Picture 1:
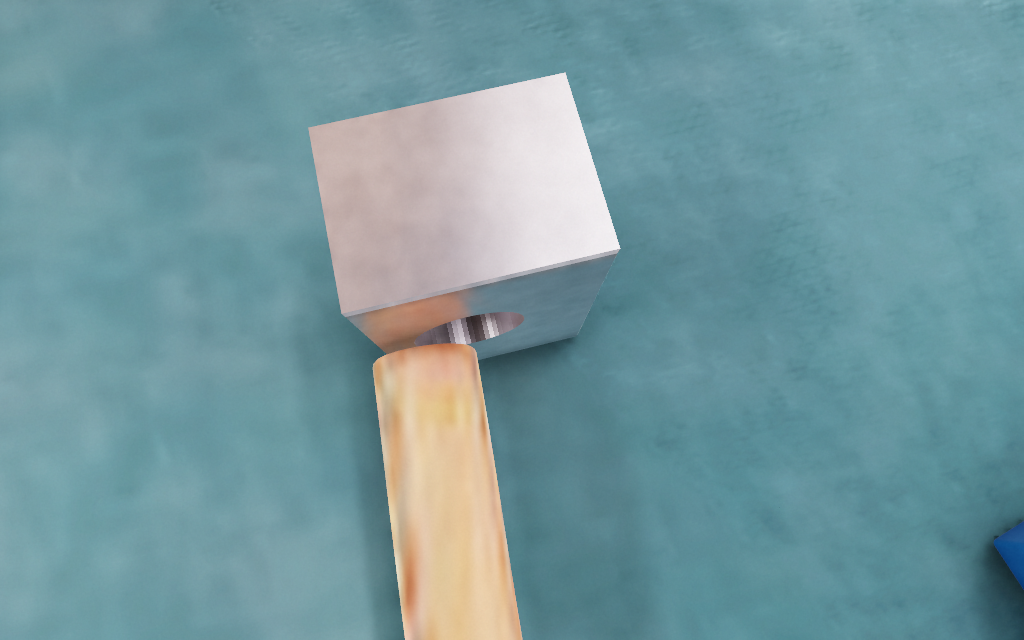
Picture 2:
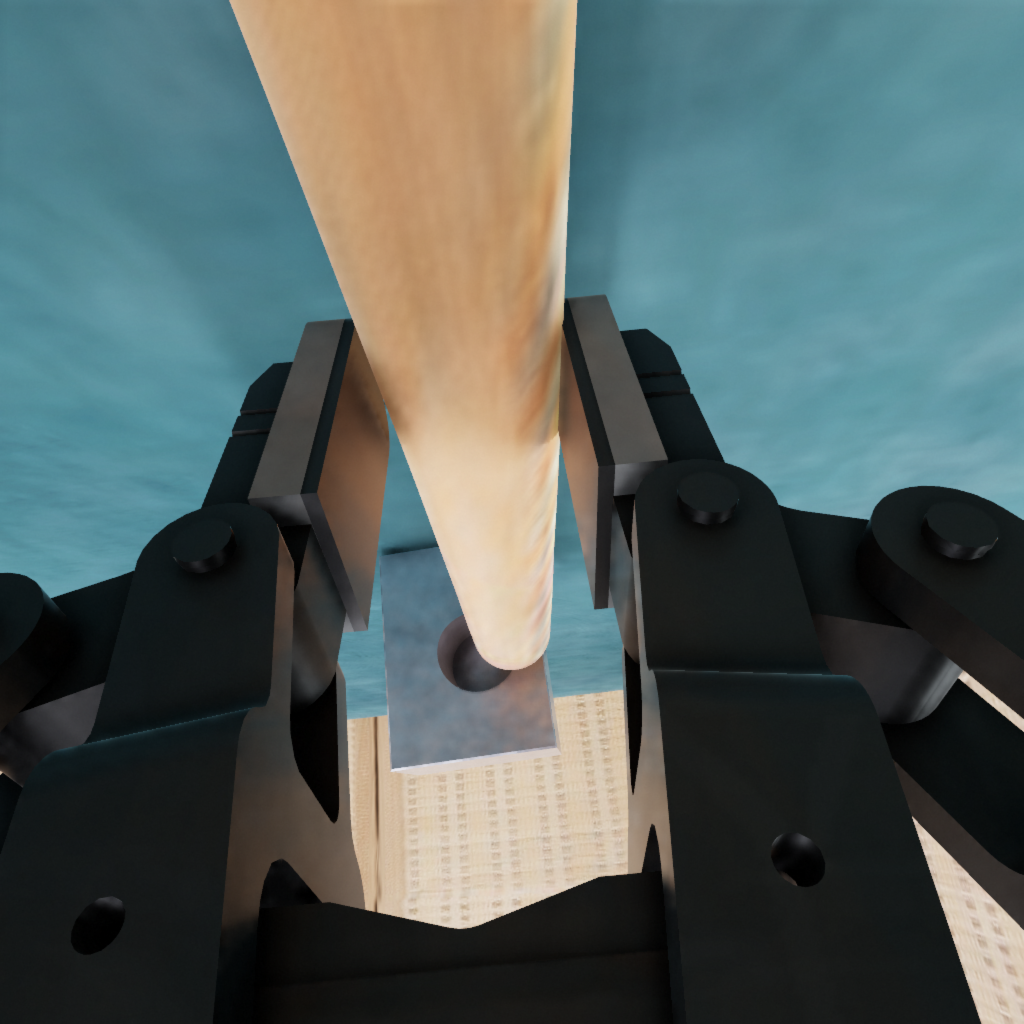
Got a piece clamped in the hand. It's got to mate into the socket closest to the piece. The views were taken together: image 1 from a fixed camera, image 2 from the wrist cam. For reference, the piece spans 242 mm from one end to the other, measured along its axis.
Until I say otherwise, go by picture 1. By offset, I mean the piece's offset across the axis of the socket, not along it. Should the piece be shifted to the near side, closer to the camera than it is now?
Yes
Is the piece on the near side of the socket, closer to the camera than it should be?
No
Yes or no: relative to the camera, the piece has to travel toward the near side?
Yes
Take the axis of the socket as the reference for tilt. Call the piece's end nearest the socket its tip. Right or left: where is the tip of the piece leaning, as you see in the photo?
right
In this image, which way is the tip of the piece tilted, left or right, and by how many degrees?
Right, 4 degrees
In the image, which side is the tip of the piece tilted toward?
Right
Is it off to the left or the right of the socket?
left
